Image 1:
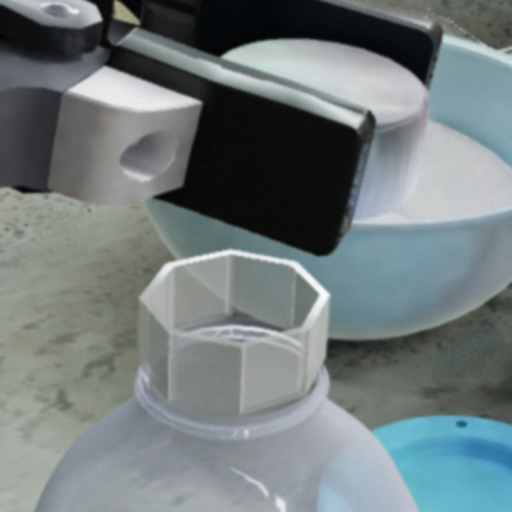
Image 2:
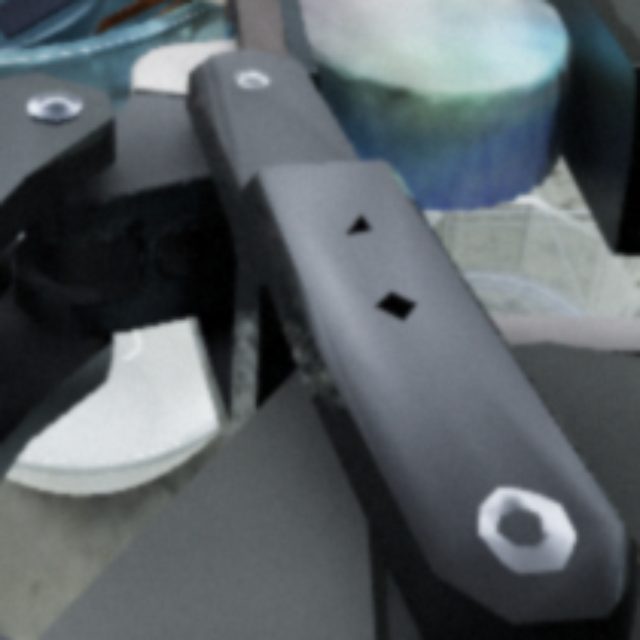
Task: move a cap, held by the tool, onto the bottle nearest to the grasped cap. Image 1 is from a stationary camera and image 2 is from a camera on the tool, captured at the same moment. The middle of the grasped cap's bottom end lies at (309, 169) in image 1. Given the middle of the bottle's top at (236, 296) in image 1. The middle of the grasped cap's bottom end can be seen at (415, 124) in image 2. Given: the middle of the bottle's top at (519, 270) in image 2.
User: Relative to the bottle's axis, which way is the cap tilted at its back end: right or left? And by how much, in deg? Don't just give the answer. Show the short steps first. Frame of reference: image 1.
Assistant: Leading end at (309, 169)
10 mm back along its center line: (316, 111)
If it were straight, that would be at (313, 110)
The difference has a component of 3.4 px right
At about 6.65 px/mm, that's 3.4 / 6.65 = 0.5 mm
Its back end leans asin(0.5 / 10) = 3° that way, so its leading end points left
Final answer: 3 degrees right
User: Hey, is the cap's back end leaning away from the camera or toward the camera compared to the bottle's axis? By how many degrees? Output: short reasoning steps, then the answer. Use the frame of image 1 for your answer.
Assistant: If it were straight, the cap would be seen about 63° from end-on
It's seen about 62° from end-on
Its back end leans 63 - 62 = 1° toward the camera, so its leading end points away from the camera
Final answer: 1 degree toward
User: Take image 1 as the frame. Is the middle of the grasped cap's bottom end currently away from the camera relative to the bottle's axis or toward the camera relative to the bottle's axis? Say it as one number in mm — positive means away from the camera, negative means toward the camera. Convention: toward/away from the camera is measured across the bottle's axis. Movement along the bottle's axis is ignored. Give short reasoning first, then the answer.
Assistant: Image 1: leading end at (309, 169), bottle at (236, 296)
Image 2: leading end at (415, 124), bottle at (519, 270)
Let g be the gap along the axis, d the offset away from image 1's camera, and s the offset to the right in image 1
s ≈ 10.1 mm
In image 1 it looks 20.0 mm out along the axis: 0.85 g + 0.52 d - 0.01 s = 20.0
In image 2 it looks 13.6 mm out along the axis: 0.74 g - 0.42 d + 0.53 s = 13.6
Solving: g = 17.2 mm, d = 10.6 mm
Final answer: 10.6
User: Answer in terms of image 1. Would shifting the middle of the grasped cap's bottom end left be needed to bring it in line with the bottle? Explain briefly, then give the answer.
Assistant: Leading end at (309, 169), bottle at (236, 296)
Gap along the axis ≈ 17.1 mm
Pushed straight on, it lands at (303, 264)
Its miss has a component of 65.8 px right
Scale that way ≈ 6.49 px/mm
Offset = 65.8 / 6.49 = 10.1 mm
Final answer: Yes
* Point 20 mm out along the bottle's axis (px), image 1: (240, 180)
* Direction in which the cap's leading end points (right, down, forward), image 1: [-0.18, 0.87, 0.46]
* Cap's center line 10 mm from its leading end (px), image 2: (423, 54)
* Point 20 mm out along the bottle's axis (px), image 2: (541, 141)
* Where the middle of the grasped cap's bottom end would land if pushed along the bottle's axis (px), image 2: (402, 231)
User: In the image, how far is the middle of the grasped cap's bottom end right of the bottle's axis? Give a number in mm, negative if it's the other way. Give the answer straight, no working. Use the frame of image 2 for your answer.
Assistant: -14.5
